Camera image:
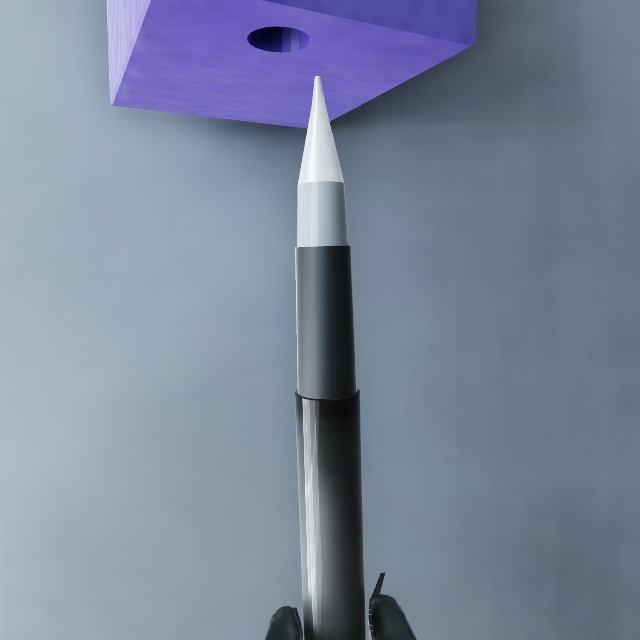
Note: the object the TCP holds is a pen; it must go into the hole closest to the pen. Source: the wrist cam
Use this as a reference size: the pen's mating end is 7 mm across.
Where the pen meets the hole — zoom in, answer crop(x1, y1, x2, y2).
crop(170, 0, 470, 300)
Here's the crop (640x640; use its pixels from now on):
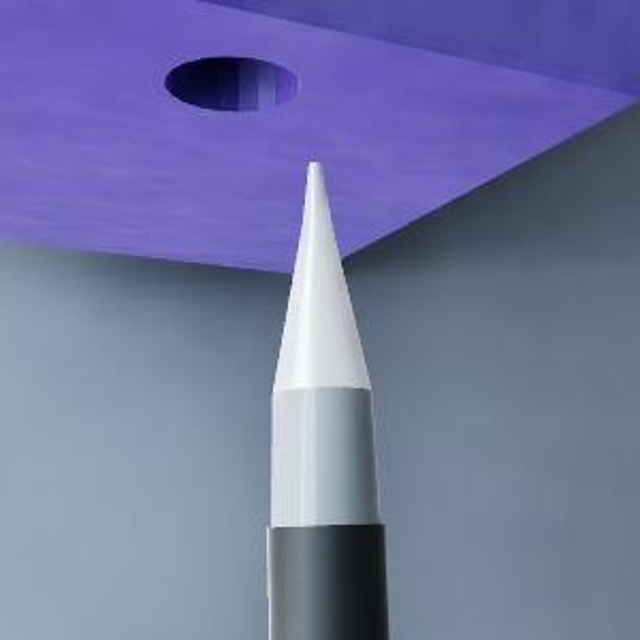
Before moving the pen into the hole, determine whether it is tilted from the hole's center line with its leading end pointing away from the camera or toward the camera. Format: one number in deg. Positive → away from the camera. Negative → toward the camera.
-1
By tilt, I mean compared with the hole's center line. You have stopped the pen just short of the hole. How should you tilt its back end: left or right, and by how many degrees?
Left, 2°
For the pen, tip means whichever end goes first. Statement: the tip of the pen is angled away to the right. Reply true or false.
false
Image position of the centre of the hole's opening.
(232, 85)
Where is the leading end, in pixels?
(315, 164)
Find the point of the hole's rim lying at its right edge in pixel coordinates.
(300, 86)
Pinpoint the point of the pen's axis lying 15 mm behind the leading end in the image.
(322, 393)
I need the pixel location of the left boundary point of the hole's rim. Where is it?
(164, 84)
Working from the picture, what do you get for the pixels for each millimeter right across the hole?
15.1
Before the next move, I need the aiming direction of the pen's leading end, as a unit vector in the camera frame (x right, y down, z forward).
[-0.03, -0.99, -0.12]
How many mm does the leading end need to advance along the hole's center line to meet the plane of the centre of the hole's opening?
5.0 mm
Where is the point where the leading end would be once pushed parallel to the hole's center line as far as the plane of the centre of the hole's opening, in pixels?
(315, 86)
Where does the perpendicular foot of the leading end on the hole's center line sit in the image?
(233, 164)
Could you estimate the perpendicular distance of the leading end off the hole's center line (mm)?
5.5
